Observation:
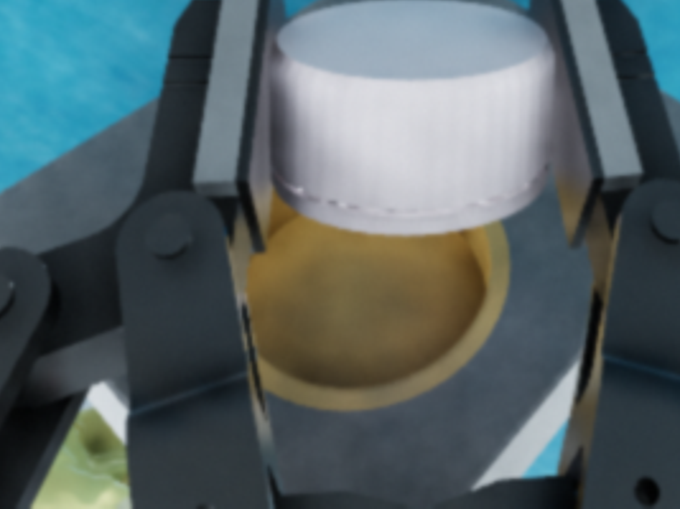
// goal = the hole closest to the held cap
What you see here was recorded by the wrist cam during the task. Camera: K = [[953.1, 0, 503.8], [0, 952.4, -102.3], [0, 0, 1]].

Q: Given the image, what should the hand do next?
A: Swing the held cap's rear end 26° nearer to the camera, pivoting on its leading end. Move the held cap 8.5 mm to the left and 11.7 mm further from the camera. Then push it straight in.
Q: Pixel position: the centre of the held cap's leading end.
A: x=412, y=168
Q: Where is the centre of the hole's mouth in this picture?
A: x=361, y=259
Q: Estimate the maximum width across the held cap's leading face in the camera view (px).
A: 277
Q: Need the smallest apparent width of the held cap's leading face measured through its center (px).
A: 123
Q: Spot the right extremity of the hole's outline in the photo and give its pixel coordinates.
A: x=490, y=252
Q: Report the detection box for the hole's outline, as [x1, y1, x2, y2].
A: [226, 156, 490, 389]
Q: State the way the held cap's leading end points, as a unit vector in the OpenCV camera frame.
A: [-0.03, 0.99, 0.16]
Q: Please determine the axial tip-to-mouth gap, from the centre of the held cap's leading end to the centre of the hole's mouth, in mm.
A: 38.9
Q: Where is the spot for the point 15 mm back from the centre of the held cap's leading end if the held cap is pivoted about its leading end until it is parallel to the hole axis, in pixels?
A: x=413, y=98
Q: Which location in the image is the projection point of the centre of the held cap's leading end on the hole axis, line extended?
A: x=356, y=112
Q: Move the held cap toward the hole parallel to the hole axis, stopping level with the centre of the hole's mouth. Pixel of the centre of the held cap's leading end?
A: x=409, y=316
